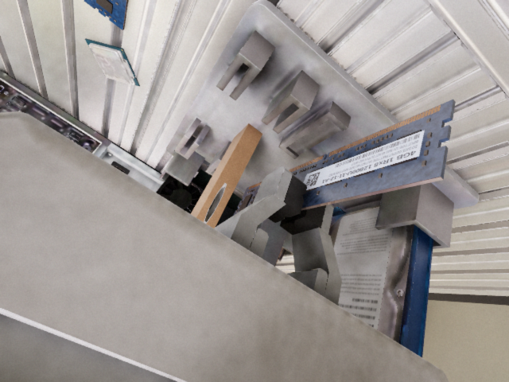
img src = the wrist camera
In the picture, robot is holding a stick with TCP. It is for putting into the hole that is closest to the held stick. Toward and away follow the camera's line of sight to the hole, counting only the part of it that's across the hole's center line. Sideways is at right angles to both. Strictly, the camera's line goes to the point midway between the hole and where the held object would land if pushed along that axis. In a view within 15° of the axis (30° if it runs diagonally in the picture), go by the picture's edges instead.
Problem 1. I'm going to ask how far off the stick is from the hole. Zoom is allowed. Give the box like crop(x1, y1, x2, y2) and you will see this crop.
crop(190, 70, 390, 270)
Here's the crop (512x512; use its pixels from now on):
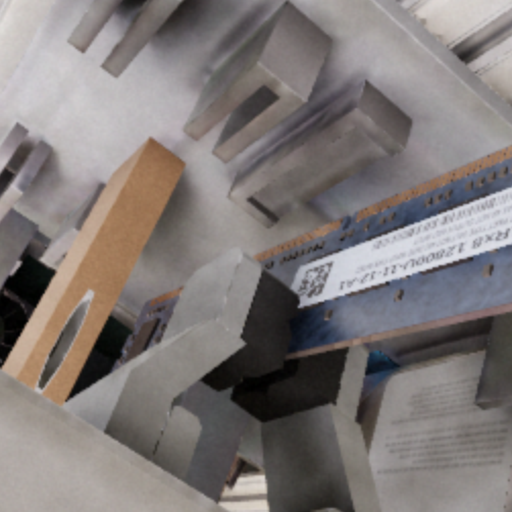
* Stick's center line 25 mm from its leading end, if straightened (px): (170, 326)
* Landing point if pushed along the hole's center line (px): (101, 360)
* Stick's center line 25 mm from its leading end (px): (172, 333)

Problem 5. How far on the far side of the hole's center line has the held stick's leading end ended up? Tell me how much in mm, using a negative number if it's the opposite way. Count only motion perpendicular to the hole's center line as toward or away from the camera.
+6.8
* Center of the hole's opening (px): (65, 340)

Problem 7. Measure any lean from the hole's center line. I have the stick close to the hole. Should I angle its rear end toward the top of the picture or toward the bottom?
Top
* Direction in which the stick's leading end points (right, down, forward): [-0.50, 0.19, 0.85]

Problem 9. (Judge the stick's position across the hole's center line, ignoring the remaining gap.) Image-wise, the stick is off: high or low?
Low
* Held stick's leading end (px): (124, 349)
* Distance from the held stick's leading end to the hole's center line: 11.9 mm
